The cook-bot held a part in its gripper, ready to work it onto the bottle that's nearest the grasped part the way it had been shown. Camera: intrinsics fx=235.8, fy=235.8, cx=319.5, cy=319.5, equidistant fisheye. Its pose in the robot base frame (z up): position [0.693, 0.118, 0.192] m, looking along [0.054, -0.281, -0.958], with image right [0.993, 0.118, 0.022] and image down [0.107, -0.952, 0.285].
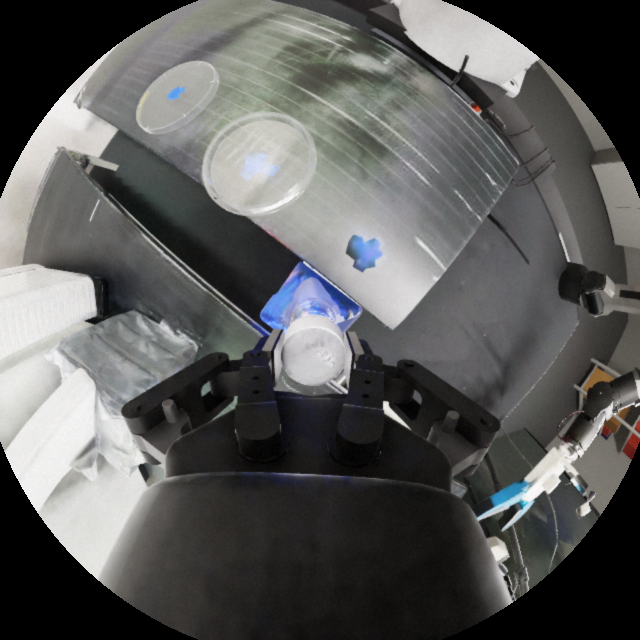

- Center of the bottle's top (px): [314, 332]
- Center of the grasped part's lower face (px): [313, 343]
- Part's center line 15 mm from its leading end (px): [313, 352]
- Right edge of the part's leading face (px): [343, 343]
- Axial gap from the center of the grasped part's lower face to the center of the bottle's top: 13.3 mm
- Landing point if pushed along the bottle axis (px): [313, 336]
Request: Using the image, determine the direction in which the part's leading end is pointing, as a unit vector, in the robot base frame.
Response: [0.00, 0.02, -1.00]
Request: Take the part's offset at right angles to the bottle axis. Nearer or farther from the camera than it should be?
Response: farther
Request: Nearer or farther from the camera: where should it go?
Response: nearer
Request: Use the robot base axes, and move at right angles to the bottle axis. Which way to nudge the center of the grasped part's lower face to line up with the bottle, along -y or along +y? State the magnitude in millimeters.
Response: 3.1 mm +y
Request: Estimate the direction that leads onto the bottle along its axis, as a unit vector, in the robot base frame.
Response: [0.00, 0.00, -1.00]
